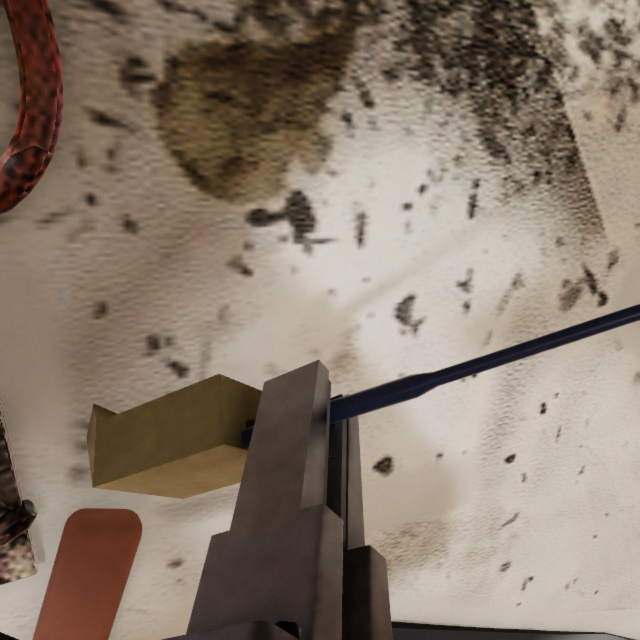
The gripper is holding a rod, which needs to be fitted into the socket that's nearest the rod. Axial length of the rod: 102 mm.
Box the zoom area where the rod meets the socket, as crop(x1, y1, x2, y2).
crop(200, 400, 300, 500)
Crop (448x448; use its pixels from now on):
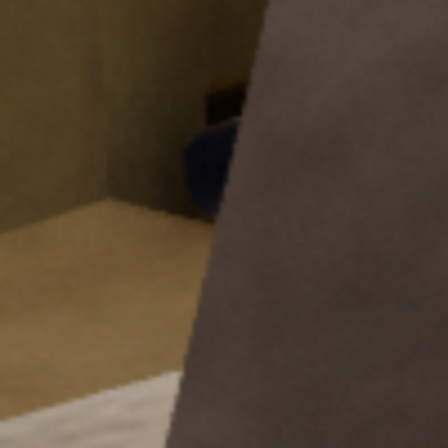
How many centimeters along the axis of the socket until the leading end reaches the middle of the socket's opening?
0.07 cm
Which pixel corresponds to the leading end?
(212, 175)
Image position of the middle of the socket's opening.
(238, 124)
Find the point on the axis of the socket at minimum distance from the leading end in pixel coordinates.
(247, 121)
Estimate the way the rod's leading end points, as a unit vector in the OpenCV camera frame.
[-0.84, 0.34, 0.42]
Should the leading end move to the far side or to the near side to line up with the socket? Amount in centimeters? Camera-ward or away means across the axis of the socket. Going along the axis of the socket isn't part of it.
0.49 cm to the far side
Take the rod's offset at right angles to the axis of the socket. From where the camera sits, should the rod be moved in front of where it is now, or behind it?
behind
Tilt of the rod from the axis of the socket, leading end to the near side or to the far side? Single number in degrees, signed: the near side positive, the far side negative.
0
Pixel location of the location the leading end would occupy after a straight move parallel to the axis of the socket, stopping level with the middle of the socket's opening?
(202, 178)
